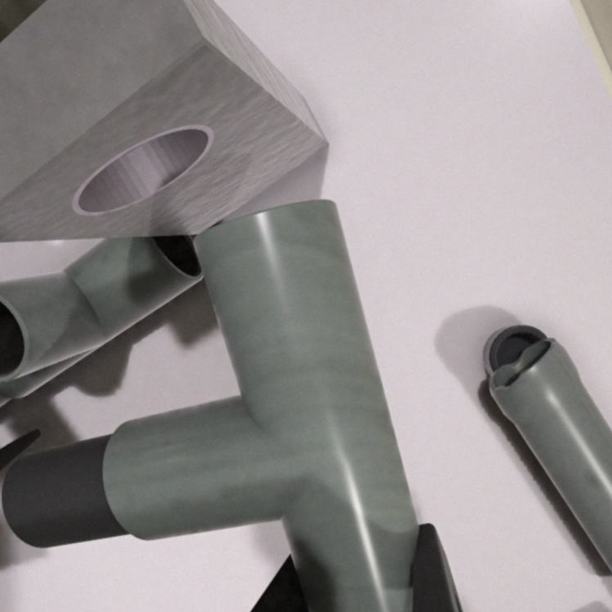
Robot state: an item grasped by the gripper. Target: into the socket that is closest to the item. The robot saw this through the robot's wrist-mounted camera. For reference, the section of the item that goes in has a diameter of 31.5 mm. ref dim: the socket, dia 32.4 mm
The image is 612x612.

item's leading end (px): (264, 221)
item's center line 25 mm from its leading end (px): (296, 335)
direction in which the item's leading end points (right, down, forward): [-0.26, -0.94, -0.22]
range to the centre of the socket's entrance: 14.4 cm
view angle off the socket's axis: 73°
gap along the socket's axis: 2.34 cm
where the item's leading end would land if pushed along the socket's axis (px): (204, 118)
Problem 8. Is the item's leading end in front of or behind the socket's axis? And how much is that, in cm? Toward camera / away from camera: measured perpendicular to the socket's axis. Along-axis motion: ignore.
1.07 cm in front
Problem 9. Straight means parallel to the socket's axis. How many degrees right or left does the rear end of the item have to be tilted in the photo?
15° right.
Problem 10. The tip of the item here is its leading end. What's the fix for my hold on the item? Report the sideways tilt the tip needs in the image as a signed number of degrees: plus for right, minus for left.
-15°
